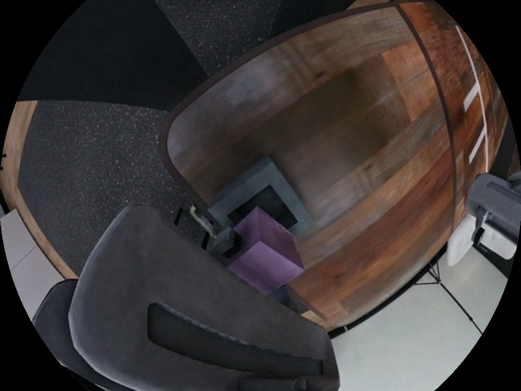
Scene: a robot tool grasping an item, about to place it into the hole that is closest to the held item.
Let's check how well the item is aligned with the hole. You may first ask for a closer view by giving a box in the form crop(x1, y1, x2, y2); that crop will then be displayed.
crop(170, 120, 330, 280)
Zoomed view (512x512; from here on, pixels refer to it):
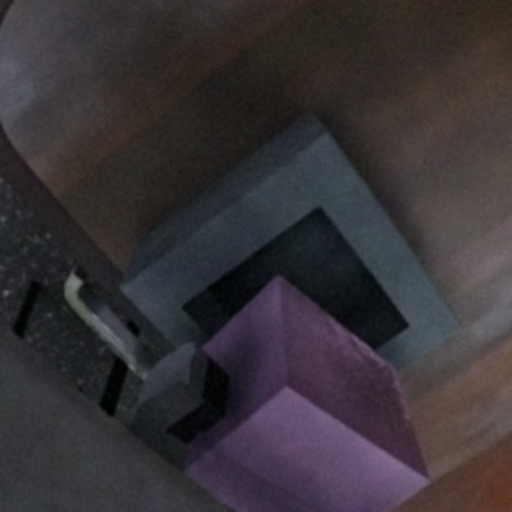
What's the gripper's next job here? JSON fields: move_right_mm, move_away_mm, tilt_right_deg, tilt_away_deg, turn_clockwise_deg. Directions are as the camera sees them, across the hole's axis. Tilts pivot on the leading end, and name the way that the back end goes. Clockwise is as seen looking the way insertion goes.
{"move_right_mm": 8.3, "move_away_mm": -15.4, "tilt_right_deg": 3, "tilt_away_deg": -3, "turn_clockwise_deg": 11}
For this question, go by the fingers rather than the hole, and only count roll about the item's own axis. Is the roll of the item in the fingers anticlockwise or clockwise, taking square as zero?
Anticlockwise
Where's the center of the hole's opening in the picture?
(299, 317)
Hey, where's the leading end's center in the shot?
(282, 373)
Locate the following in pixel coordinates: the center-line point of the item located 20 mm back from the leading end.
(284, 416)
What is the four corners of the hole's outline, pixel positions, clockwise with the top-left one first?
(180, 307), (319, 204), (410, 326), (281, 411)
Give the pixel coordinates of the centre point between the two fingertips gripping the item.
(270, 434)
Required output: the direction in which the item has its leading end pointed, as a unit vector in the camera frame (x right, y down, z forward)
[-0.05, -0.42, 0.91]
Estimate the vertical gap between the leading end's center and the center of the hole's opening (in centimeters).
0.47
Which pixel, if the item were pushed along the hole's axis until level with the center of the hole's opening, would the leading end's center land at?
(280, 364)
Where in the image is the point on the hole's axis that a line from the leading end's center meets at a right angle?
(301, 325)
